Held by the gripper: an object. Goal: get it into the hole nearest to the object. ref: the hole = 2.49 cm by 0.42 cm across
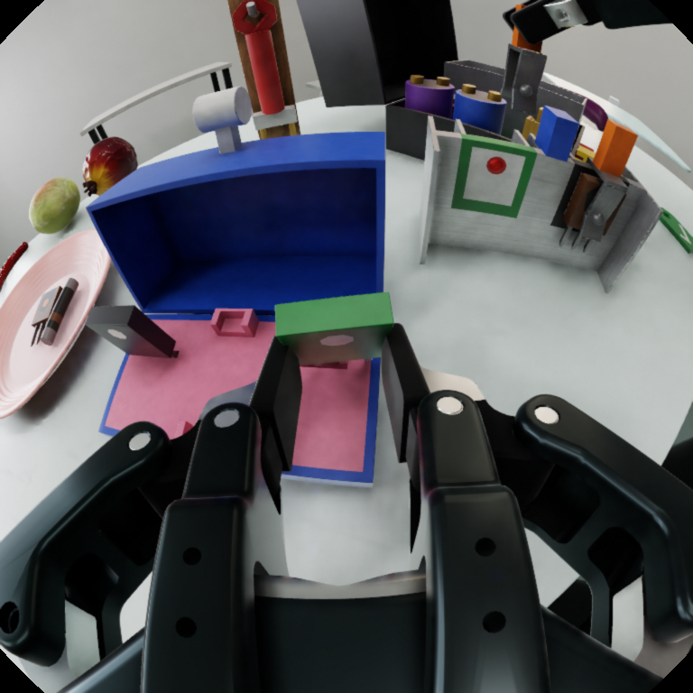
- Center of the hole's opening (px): (318, 363)
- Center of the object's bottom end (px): (343, 362)
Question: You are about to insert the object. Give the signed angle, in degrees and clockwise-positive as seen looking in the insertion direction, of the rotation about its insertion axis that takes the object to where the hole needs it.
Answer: +10°
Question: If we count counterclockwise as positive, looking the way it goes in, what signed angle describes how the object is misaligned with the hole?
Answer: 10°
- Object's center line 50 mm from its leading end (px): (334, 318)
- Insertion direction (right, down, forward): [0.07, 0.51, 0.86]
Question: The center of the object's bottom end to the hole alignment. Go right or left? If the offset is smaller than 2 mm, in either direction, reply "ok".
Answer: Left
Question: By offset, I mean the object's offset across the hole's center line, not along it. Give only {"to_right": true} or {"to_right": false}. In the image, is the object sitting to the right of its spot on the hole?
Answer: {"to_right": true}
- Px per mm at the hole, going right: 2.4
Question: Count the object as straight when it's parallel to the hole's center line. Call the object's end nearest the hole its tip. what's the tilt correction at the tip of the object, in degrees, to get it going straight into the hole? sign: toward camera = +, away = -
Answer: +15°
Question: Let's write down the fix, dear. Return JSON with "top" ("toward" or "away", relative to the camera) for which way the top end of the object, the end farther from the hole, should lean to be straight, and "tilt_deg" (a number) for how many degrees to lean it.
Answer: {"top": "away", "tilt_deg": 15}
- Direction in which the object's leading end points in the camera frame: [0.04, 0.28, 0.96]
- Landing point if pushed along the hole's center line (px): (344, 363)
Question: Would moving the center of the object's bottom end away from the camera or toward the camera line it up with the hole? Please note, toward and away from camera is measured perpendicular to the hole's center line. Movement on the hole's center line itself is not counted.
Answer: Away
